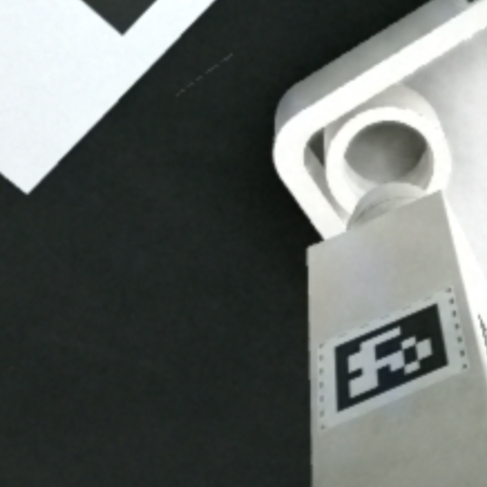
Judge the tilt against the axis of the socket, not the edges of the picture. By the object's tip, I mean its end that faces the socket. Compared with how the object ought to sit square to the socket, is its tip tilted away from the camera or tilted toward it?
Toward it
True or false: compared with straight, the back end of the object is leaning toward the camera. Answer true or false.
false
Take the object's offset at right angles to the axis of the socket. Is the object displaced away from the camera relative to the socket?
No
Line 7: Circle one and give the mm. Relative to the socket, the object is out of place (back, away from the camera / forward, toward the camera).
Forward, toward the camera, 2.7 mm
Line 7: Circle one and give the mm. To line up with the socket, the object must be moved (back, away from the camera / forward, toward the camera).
Back, away from the camera, 2.7 mm
